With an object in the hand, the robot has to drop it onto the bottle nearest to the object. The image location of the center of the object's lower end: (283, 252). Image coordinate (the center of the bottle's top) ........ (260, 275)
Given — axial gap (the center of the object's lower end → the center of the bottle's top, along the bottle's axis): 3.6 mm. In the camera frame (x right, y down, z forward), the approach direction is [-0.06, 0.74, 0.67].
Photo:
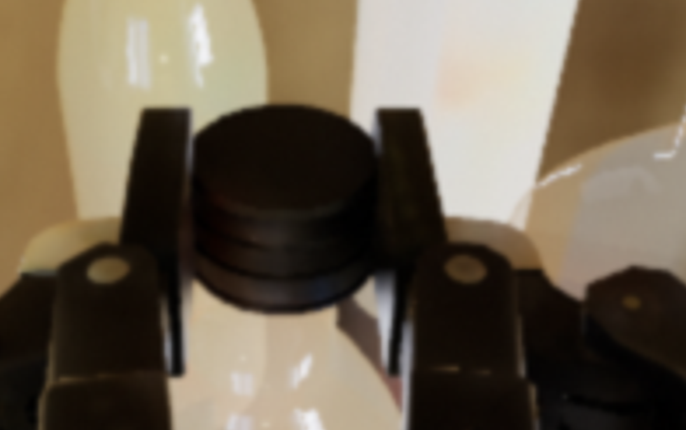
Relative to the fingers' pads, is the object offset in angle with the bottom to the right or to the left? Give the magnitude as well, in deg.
0°
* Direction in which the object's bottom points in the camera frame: [-0.04, 0.81, 0.58]
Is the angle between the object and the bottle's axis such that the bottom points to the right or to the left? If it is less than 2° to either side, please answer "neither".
neither
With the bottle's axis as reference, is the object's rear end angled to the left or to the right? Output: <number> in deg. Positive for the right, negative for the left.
-1
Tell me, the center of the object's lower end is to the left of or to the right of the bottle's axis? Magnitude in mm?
3.5 mm right
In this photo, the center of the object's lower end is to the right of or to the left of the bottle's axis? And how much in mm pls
3.5 mm right
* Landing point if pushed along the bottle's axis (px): (282, 267)
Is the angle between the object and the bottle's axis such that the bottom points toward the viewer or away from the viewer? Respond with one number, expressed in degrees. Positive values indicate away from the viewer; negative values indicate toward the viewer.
-7
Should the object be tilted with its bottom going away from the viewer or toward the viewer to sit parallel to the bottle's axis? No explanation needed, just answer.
Away
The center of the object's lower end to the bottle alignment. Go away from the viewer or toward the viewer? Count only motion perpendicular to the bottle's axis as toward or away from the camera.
Toward
